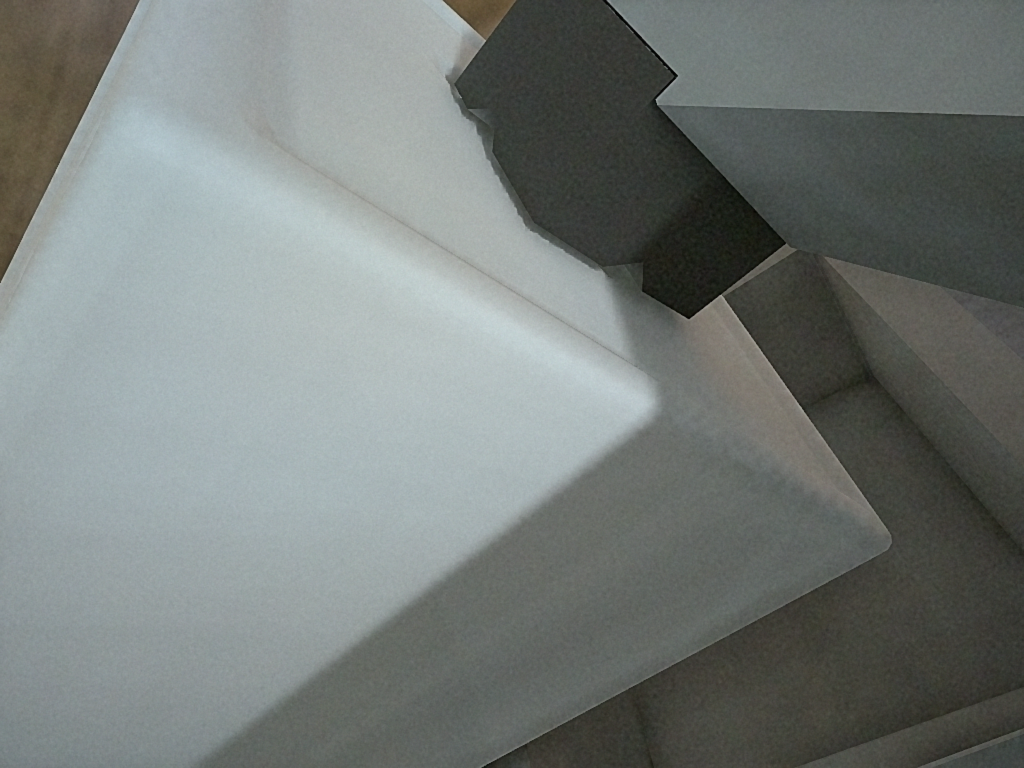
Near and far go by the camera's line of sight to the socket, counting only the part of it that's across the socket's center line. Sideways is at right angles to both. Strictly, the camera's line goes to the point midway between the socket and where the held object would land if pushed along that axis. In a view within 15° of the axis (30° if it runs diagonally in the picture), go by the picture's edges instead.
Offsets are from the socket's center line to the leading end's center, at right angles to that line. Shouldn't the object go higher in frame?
Yes
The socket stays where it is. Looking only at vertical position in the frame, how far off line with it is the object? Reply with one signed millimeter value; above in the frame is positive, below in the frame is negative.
-7.3 mm
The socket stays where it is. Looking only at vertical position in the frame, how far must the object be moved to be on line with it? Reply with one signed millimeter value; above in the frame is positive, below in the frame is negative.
+7.3 mm
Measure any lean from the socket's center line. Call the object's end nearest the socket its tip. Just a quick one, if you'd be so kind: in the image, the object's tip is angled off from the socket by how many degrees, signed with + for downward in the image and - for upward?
-12°
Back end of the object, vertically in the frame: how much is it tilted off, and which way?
12°, down
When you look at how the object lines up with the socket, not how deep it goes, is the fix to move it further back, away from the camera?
No
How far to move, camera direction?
9.2 mm toward the camera.
